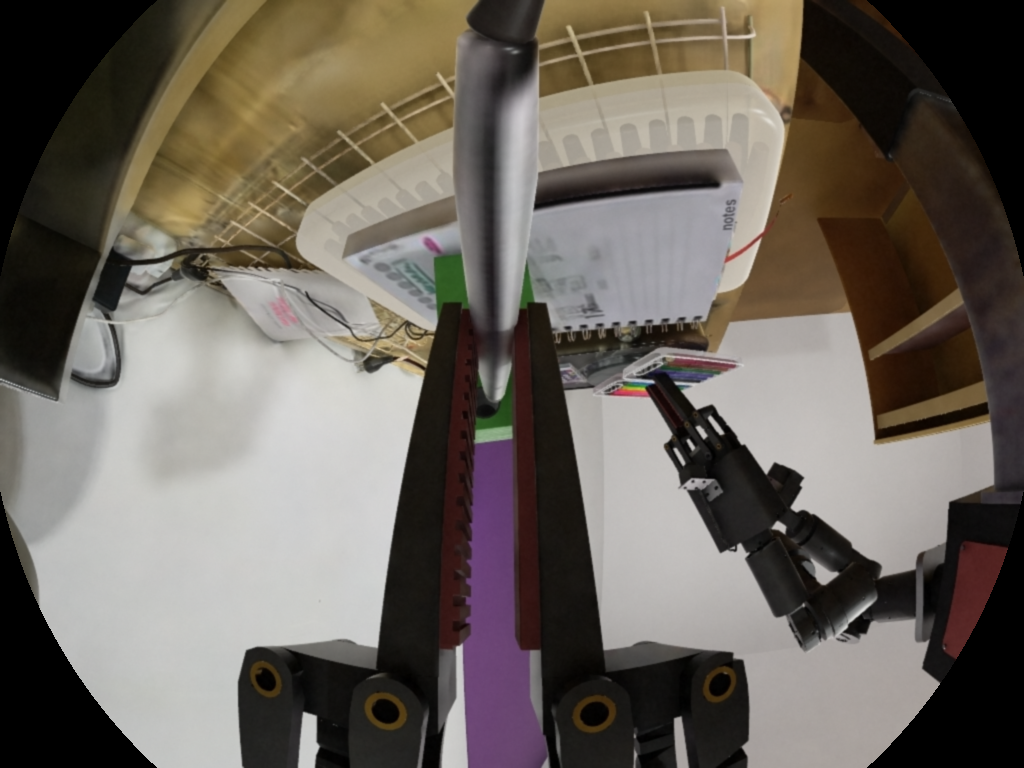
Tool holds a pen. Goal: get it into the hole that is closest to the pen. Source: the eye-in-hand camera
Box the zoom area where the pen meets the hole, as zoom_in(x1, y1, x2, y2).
zoom_in(450, 330, 550, 430)
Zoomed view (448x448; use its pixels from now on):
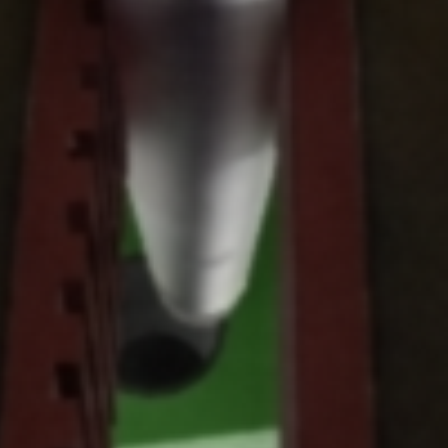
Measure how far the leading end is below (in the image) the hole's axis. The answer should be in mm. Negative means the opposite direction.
-2
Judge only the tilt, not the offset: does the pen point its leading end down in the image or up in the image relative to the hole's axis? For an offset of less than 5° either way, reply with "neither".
neither
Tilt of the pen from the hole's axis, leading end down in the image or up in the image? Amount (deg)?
Down, 1°
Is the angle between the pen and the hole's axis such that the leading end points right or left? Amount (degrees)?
Right, 1°
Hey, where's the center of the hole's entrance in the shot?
[151, 323]
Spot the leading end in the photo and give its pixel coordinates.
[199, 289]
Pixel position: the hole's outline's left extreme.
[85, 322]
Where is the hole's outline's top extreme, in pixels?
[152, 259]
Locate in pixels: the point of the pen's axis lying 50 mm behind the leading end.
[198, 104]
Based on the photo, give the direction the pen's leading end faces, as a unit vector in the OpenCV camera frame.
[-0.04, 0.26, 0.96]
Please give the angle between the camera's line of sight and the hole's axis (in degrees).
11°
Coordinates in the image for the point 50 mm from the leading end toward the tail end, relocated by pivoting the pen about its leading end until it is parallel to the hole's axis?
[207, 117]
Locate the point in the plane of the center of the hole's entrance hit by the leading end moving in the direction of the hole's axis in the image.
[199, 306]
